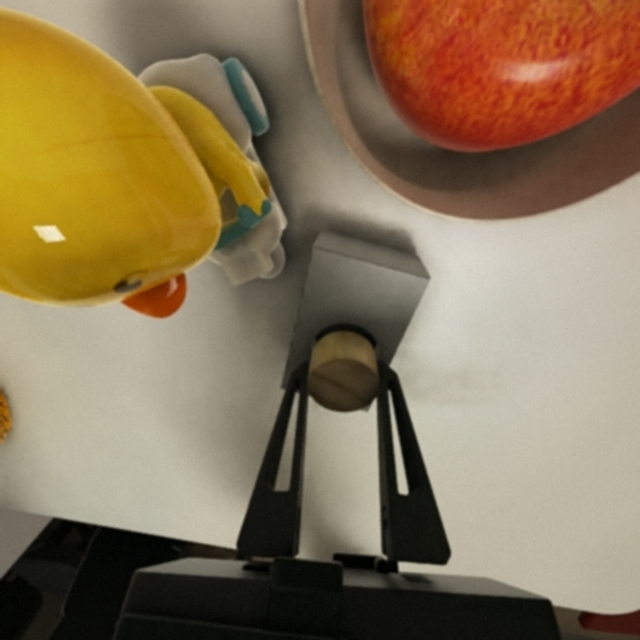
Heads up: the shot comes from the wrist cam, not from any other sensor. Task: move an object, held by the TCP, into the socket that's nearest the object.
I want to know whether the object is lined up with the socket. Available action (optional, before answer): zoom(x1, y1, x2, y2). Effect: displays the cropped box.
zoom(270, 290, 410, 430)
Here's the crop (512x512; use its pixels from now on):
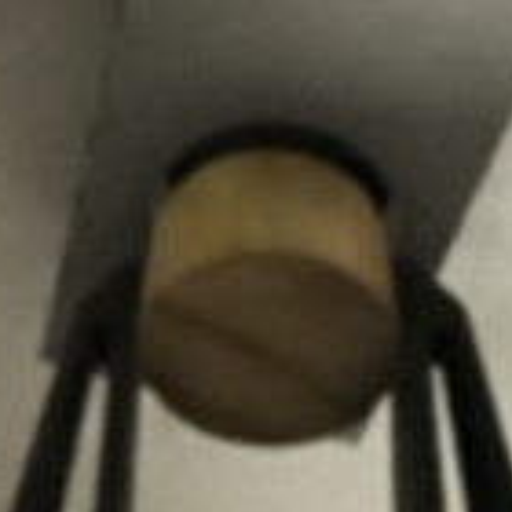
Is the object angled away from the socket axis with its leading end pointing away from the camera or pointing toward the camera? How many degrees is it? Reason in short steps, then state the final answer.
If it were straight, the object would be seen about 37° from end-on
It's seen about 37° from end-on
Its back end leans 37 - 37 = 0°
=> 0 deg
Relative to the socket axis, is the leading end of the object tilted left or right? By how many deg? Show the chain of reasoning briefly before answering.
Leading end at [267, 246]
20 mm back along its center line: [267, 347]
If it were straight, that would be at [258, 346]
The difference has a component of 9.7 px right
At about 8.35 px/mm, that's 9.7 / 8.35 = 1.2 mm
Its back end leans asin(1.2 / 20) = 3° that way, so its leading end points left
=> left, 3 deg
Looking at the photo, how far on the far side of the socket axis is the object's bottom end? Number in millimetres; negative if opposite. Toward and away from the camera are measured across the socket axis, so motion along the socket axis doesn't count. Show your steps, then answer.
Leading end at [267, 246], socket at [273, 226]
Gap along the axis ≈ 4.9 mm
Pushed straight in, it lands at [269, 225]
Its miss has a component of 0.7 px toward the camera
Scale that way ≈ 5.79 px/mm
Offset = 0.7 / 5.79 = 0.1 mm
=> -0.1
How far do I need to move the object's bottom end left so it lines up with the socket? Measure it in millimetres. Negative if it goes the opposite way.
-0.5
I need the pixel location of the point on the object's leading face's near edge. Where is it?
[277, 150]
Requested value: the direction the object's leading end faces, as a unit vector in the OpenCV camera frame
[0.07, -0.50, 0.87]
